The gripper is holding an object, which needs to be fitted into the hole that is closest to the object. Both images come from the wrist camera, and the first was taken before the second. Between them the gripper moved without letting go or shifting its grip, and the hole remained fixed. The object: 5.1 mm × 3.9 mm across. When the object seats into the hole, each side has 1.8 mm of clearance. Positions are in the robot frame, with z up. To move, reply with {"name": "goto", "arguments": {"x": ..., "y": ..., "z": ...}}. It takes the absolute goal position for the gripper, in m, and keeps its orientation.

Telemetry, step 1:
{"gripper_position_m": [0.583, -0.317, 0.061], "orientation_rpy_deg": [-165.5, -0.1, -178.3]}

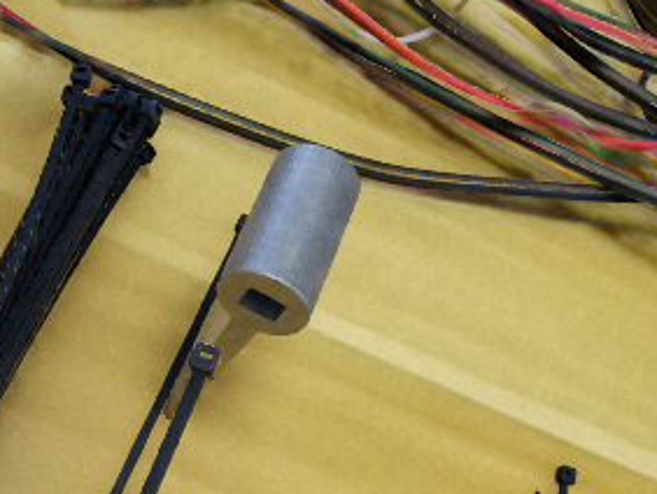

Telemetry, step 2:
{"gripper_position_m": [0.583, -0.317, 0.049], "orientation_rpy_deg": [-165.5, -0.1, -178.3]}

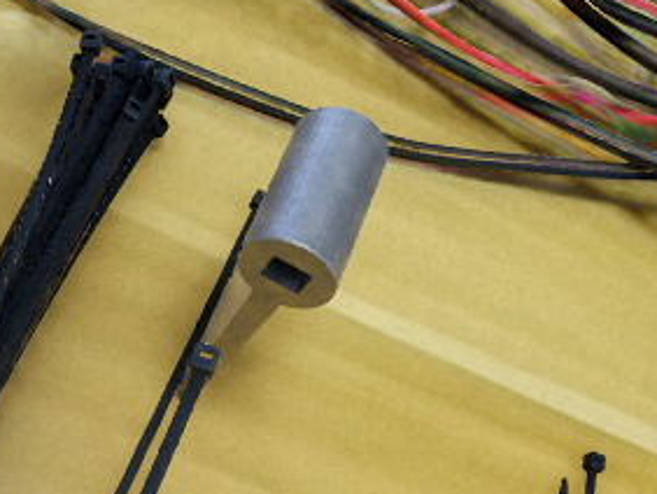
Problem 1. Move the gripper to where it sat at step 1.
{"name": "goto", "arguments": {"x": 0.583, "y": -0.317, "z": 0.061}}
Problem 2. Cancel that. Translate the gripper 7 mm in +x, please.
{"name": "goto", "arguments": {"x": 0.590, "y": -0.317, "z": 0.049}}
